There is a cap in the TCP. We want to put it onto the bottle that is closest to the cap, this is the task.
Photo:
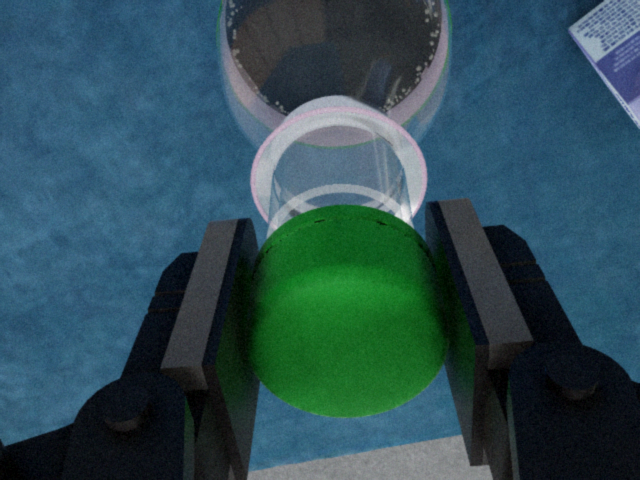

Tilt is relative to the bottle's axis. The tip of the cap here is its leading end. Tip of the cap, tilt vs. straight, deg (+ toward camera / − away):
-7.3°

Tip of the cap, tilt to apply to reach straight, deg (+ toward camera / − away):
7.3°

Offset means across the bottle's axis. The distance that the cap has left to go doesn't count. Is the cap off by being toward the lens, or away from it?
Away from the lens, 5 mm.

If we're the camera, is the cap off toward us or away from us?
away from us

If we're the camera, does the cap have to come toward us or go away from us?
toward us
